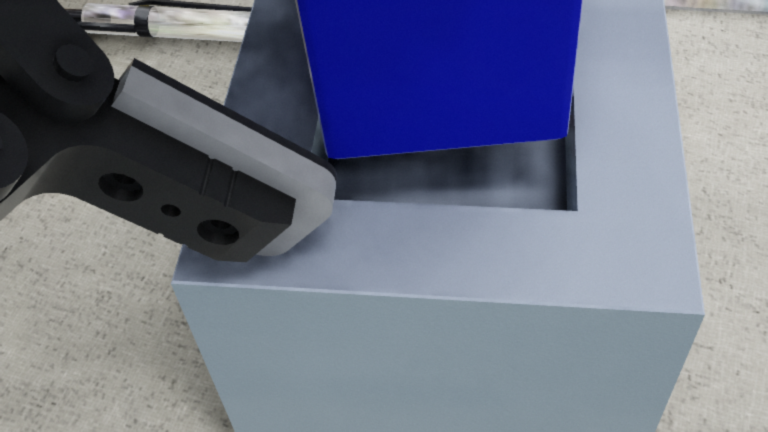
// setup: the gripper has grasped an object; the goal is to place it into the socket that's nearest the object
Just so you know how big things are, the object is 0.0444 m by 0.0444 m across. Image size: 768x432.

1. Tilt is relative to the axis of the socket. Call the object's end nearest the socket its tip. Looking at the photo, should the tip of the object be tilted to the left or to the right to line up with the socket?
To the left.

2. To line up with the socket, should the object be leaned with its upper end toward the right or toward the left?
Its upper end should be leaned toward the right.

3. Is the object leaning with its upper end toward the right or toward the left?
Its upper end is leaning toward the left.

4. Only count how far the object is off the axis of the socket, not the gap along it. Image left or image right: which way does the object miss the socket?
Image left

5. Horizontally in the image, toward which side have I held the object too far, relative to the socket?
The left.

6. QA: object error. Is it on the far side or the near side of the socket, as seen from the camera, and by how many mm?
Far side, 7.9 mm

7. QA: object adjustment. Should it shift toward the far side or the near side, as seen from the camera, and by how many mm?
Near side, 7.9 mm

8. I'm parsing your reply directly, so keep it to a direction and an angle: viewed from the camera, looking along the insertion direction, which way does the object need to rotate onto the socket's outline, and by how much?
clockwise 8°

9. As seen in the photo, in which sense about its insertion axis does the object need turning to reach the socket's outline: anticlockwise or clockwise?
clockwise
